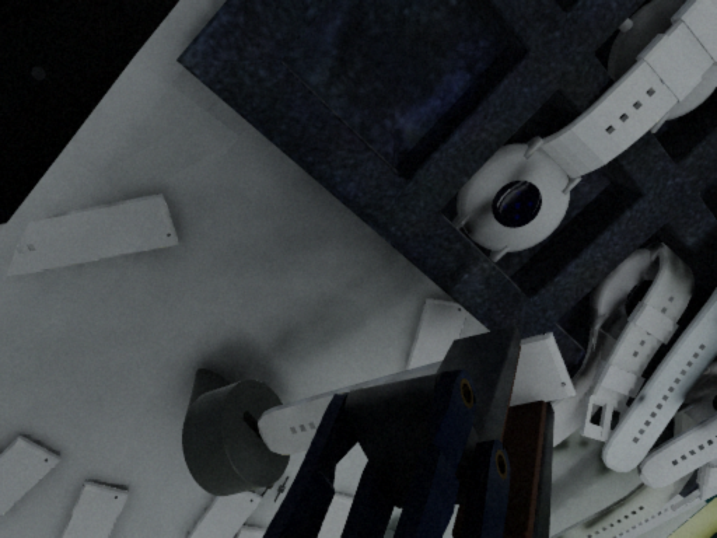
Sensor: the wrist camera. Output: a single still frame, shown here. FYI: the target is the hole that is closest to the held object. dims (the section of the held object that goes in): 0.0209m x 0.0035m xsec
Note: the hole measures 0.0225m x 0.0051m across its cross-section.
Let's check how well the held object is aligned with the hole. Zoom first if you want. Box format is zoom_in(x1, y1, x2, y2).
zoom_in(200, 388, 350, 538)
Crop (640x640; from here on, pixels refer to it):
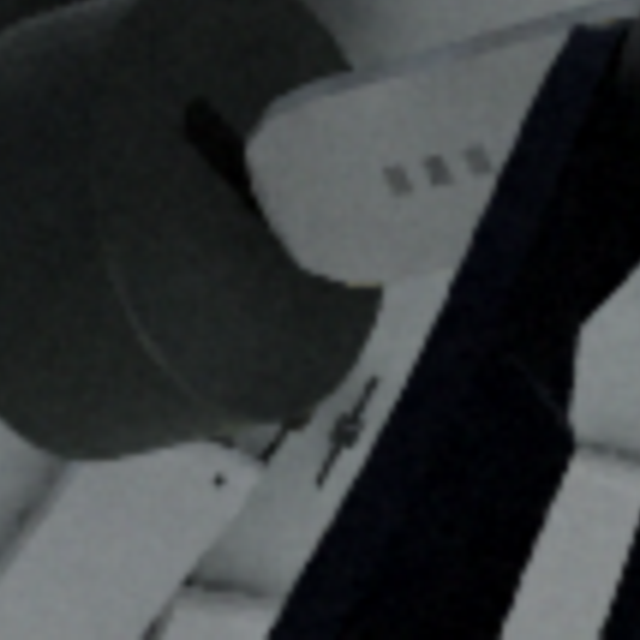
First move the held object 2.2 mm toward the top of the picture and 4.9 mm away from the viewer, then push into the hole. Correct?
No. Twist the held object 19.8 degrees anticlockwise, as seen from its tail end. Then make that move, and slide it straight in.
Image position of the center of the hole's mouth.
[254, 182]
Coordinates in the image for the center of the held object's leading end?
[264, 204]
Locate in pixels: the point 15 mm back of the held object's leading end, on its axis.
[391, 174]
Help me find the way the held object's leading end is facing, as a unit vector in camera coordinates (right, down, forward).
[-0.85, 0.32, 0.42]
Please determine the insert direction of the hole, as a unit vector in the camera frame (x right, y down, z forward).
[-0.85, 0.34, 0.40]
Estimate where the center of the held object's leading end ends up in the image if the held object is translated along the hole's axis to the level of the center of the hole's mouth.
[227, 214]
